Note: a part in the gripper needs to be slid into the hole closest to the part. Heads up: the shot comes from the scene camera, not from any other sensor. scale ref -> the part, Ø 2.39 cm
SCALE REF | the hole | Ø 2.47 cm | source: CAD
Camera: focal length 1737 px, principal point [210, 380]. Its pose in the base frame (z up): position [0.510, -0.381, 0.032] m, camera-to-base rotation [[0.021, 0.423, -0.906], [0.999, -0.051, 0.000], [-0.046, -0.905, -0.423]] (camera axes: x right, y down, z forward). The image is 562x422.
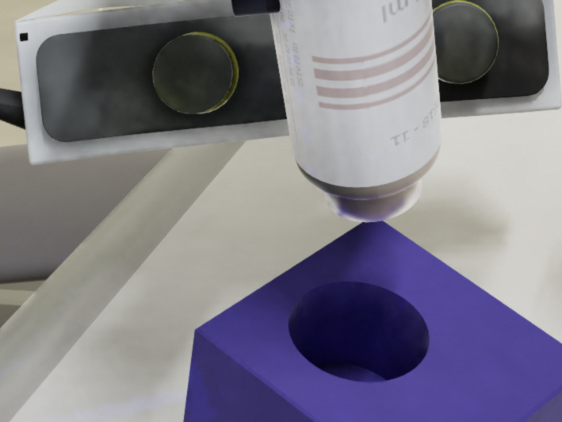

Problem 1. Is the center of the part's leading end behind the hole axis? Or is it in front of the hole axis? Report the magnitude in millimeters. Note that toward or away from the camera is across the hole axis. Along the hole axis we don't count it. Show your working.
Leading end at [373, 188], hole at [358, 330]
Gap along the axis ≈ 28.3 mm
Pushed straight in, it lands at [346, 313]
Its miss has a component of 14.2 px away from the viewer
Scale that way ≈ 3.94 px/mm
Offset = 14.2 / 3.94 = 3.6 mm
=> 3.6 mm behind

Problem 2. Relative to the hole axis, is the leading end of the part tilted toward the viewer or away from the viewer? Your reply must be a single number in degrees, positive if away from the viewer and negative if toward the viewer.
+4

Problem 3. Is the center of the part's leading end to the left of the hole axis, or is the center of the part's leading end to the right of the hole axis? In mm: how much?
2.7 mm left

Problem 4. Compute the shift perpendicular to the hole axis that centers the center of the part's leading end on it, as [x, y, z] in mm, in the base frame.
[3.8, 1.7, -1.7]

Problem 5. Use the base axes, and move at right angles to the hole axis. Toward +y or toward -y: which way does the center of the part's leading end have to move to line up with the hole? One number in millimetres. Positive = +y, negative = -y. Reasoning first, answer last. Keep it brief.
Move to the right ≈ 2.7 mm, along [0.18, 0.96, -0.20]
Move away from the viewer ≈ -3.6 mm, along [-0.92, 0.24, 0.33]
y: 2.7 × 0.96 + -3.6 × 0.24 = 1.7 mm
=> +1.7

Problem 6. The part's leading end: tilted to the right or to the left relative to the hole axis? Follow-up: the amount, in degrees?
14 deg right

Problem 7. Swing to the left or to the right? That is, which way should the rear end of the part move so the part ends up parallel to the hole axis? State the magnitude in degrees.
14 deg right
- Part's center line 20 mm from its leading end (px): [360, 91]
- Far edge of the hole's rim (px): [368, 283]
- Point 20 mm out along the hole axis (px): [377, 244]
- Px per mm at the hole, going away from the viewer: 4.0
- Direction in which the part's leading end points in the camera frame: [0.16, 0.67, 0.72]
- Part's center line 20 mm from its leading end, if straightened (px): [394, 89]
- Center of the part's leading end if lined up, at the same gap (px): [386, 206]
